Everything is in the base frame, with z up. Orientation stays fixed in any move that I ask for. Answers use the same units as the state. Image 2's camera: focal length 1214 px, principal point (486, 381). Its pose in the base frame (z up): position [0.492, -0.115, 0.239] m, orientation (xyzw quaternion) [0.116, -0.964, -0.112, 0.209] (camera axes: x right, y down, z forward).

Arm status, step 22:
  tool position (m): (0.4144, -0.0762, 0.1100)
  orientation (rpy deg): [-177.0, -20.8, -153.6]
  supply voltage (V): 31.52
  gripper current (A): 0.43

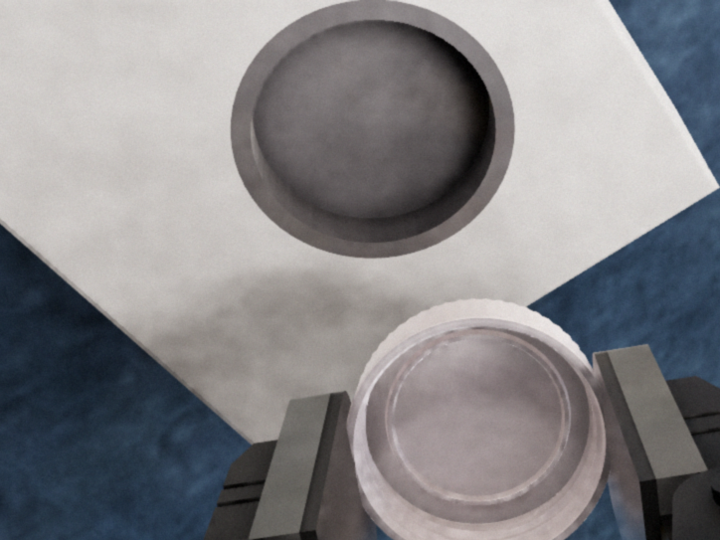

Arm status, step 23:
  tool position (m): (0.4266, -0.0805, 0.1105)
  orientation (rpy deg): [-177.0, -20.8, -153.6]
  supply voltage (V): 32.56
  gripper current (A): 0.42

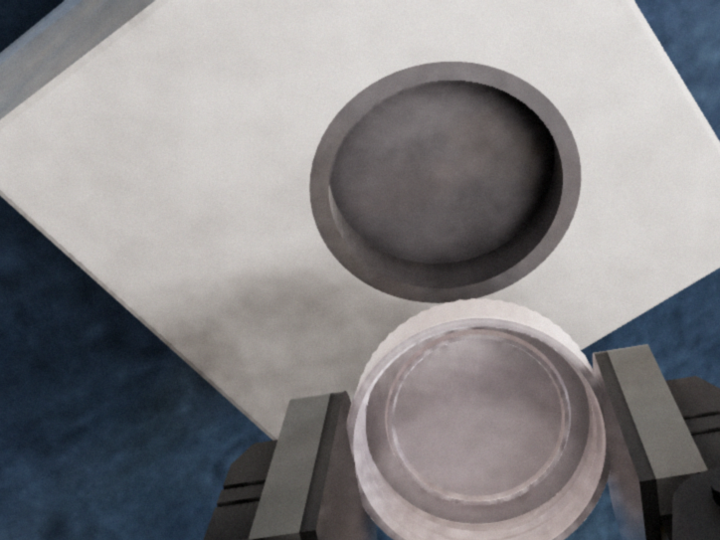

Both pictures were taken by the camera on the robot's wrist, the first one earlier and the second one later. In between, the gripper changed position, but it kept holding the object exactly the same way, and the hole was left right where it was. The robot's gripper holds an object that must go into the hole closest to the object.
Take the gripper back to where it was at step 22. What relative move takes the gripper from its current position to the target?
(-0.0122, 0.0043, -0.0005)
